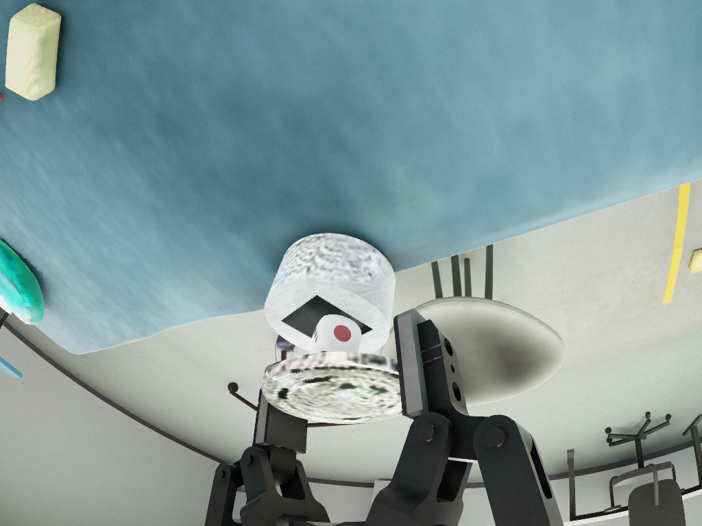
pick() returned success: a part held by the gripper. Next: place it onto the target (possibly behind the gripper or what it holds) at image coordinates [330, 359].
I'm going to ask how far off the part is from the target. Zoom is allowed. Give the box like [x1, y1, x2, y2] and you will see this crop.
[250, 280, 480, 510]
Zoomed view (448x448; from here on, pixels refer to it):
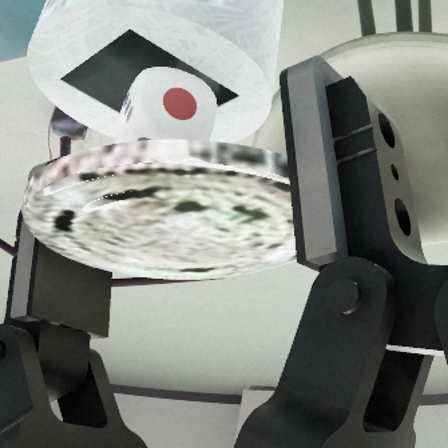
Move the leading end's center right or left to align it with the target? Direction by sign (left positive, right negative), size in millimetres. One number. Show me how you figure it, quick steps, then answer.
Leading end at (180,215), target at (157,155)
Gap along the axis ≈ 15.0 mm
Pushed straight on, it lands at (194,148)
Its miss has a component of 34.9 px right
Scale that way ≈ 4.87 px/mm
Offset = 34.9 / 4.87 = 7.2 mm
Final answer: 7.2
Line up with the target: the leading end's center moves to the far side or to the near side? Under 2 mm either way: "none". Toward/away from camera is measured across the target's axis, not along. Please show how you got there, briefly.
Leading end at (180,215), target at (157,155)
Gap along the axis ≈ 15.0 mm
Pushed straight on, it lands at (194,148)
Its miss has a component of 14.7 px to the near side
Scale that way ≈ 2.21 px/mm
Offset = 14.7 / 2.21 = 6.7 mm
Final answer: far side
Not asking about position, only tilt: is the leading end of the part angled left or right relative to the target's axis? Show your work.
Leading end at (180,215)
10 mm back along its center line: (180,263)
If it were straight, that would be at (171,262)
The difference has a component of 8.8 px right
At about 5.45 px/mm, that's 8.8 / 5.45 = 1.6 mm
Its rear end leans asin(1.6 / 10) = 9° that way, so its leading end points left
Final answer: left
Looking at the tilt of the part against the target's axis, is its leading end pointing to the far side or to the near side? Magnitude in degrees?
1° to the far side
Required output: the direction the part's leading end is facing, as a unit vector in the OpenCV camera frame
[0.00, -0.72, 0.69]
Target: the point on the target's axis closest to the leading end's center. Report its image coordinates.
(142,219)
